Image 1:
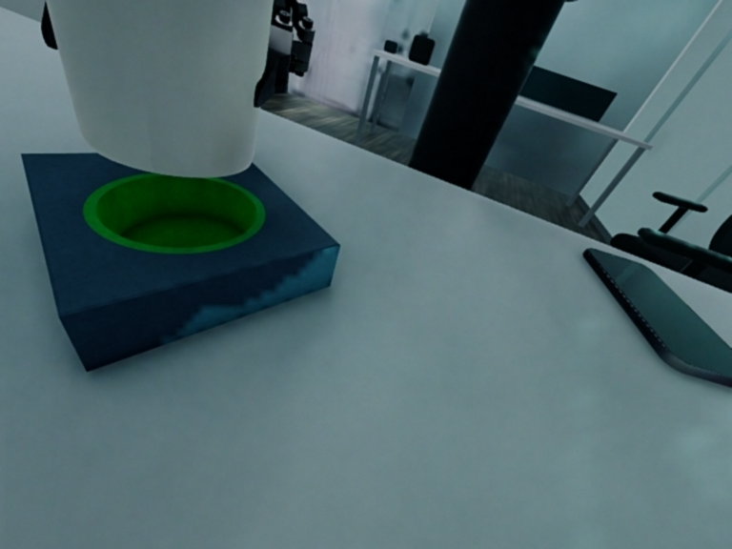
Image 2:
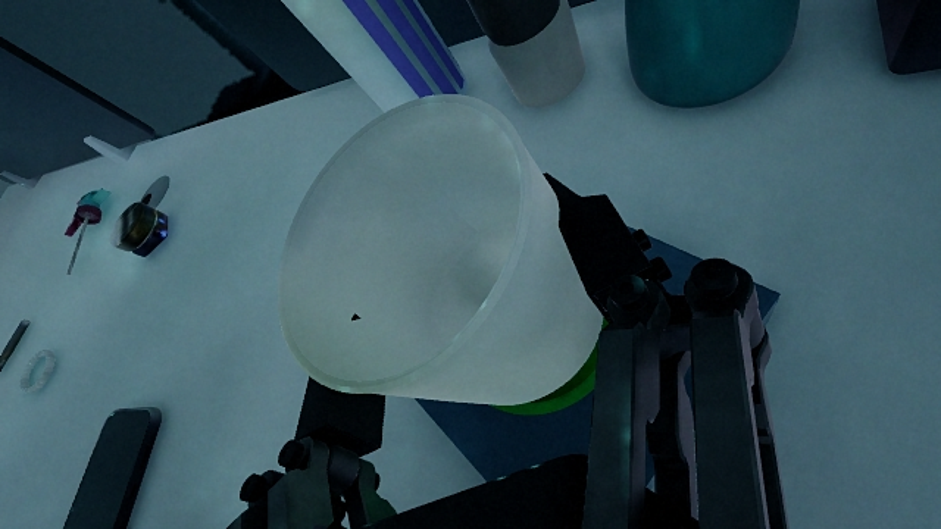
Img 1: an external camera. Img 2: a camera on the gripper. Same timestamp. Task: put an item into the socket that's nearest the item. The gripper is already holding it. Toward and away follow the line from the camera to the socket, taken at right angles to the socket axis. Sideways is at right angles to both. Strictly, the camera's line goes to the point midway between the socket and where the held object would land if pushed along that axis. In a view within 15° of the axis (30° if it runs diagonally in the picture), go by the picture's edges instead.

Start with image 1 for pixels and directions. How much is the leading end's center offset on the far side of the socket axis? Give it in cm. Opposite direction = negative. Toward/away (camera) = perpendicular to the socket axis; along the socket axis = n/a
0.75
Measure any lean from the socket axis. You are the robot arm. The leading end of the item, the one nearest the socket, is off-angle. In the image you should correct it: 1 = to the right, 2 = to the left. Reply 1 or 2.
1
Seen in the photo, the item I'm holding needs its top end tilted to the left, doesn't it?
Yes
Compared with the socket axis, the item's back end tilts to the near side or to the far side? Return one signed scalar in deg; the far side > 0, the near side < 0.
0
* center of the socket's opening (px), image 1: (184, 206)
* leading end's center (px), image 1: (177, 147)
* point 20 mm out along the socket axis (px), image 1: (181, 173)
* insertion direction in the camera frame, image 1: [-0.26, 0.75, 0.61]
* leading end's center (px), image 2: (511, 306)
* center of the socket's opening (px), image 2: (527, 316)
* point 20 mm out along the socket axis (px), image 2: (511, 302)
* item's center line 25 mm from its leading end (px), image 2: (481, 288)
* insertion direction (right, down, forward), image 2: [0.47, 0.39, 0.79]
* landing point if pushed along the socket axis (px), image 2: (536, 327)
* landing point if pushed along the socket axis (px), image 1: (183, 200)
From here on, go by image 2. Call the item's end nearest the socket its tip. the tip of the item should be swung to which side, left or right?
left
